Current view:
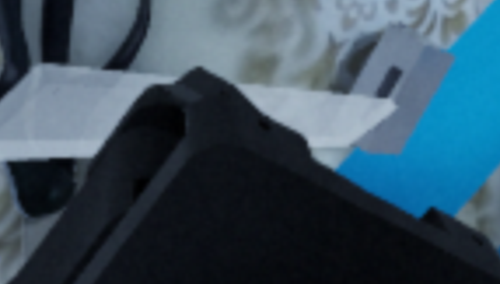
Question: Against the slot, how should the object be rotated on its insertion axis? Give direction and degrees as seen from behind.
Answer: Anticlockwise 23.3°
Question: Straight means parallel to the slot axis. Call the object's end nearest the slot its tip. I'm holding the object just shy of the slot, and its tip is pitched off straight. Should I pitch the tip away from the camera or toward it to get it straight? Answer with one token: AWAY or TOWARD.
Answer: TOWARD
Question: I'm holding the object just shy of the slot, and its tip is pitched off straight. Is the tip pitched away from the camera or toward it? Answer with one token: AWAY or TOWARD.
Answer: AWAY
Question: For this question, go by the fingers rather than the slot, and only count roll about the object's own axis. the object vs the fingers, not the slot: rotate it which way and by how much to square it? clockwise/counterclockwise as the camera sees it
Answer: counterclockwise, 13.3°
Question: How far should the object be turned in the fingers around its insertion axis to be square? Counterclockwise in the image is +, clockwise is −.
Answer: 13.3°
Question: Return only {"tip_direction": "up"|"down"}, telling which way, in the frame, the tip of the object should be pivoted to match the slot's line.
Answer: {"tip_direction": "down"}
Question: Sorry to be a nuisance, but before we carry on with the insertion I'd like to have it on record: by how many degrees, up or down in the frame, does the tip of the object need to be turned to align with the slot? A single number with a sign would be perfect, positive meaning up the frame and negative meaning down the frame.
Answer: -2.7°
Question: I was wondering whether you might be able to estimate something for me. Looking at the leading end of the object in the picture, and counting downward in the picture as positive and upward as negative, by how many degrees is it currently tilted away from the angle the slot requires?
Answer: -2.7°
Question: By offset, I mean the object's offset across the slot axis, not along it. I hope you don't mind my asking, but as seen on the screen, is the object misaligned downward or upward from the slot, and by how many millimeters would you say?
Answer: Downward, 11.9 mm
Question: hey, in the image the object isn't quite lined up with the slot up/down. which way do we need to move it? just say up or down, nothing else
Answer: up
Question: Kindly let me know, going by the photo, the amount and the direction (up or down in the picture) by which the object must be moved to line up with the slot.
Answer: Up, 11.9 mm
